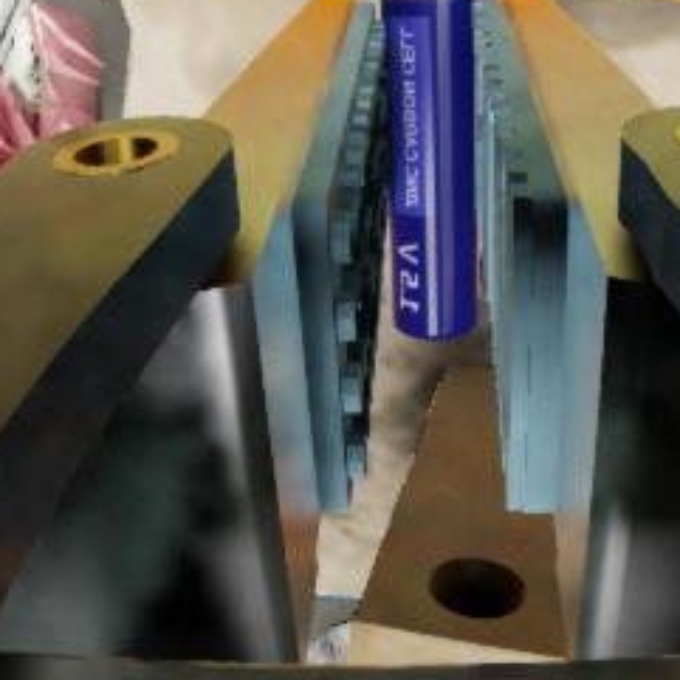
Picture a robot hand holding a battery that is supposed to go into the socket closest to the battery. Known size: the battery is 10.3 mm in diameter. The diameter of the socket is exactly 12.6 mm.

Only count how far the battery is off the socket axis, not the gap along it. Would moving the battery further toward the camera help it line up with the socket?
Yes

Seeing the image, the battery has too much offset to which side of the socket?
The left

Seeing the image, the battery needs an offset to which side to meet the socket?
The right

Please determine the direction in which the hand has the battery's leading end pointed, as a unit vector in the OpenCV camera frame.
[0.04, 0.92, 0.40]

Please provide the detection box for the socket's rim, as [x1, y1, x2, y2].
[428, 558, 526, 618]

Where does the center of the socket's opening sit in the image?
(477, 587)

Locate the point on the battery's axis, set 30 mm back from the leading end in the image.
(430, 71)

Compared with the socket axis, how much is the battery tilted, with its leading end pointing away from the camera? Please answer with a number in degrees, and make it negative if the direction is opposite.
1

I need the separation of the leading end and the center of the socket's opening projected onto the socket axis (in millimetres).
32.2 mm

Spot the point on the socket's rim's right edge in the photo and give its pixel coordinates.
(526, 593)

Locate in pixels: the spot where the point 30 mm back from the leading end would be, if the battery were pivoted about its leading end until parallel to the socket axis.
(464, 72)

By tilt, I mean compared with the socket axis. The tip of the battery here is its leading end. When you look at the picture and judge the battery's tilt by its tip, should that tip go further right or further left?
The tip should go further left.

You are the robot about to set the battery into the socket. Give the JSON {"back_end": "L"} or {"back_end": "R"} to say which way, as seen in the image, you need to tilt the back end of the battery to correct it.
{"back_end": "R"}

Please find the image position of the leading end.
(436, 324)

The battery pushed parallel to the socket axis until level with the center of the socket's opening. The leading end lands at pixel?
(410, 546)

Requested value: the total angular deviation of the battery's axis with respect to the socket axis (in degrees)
7°
